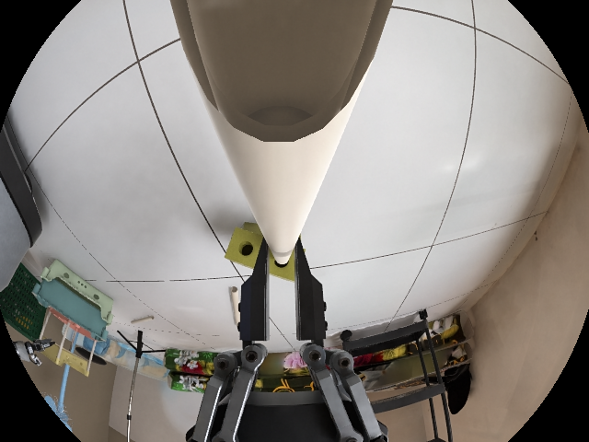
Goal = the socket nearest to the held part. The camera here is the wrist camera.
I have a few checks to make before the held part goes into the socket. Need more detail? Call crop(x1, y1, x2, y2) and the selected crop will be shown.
crop(230, 210, 330, 310)
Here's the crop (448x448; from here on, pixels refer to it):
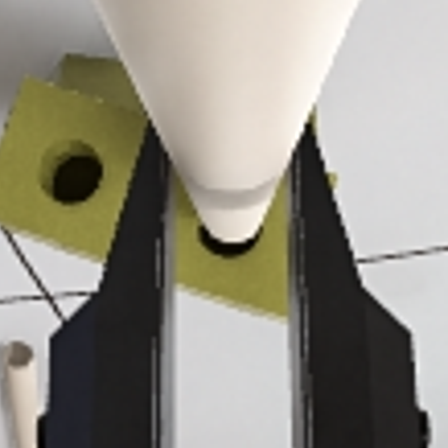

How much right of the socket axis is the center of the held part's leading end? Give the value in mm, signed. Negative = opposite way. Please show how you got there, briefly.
Leading end at [232, 212], socket at [228, 224]
Gap along the axis ≈ 2.7 mm
Pushed straight in, it lands at [232, 213]
Its miss has a component of 3.5 px right
Scale that way ≈ 3.85 px/mm
Offset = 3.5 / 3.85 = 0.9 mm
=> 0.9

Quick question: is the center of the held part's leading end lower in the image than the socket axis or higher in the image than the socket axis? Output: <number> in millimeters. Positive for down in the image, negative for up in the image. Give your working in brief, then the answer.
Leading end at [232, 212], socket at [228, 224]
Gap along the axis ≈ 2.7 mm
Pushed straight in, it lands at [232, 213]
Its miss has a component of 10.2 px up in the image
Scale that way ≈ 3.8 px/mm
Offset = 10.2 / 3.8 = 2.7 mm
=> -2.7

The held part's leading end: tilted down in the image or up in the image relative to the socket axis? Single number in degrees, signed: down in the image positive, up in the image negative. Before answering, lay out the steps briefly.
Leading end at [232, 212]
50 mm back along its center line: [231, 194]
If it were straight, that would be at [232, 177]
The difference has a component of 16.7 px down in the image
At about 4.79 px/mm, that's 16.7 / 4.79 = 3.5 mm
Its rear end leans asin(3.5 / 50) = 4° that way, so its leading end points up in the image
=> -4

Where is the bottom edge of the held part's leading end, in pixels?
[232, 243]

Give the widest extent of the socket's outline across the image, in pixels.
68 px

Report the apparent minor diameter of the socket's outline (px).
67 px

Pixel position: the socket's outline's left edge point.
[194, 223]

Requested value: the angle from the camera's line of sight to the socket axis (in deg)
8 deg

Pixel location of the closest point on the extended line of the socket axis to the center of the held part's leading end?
[228, 222]
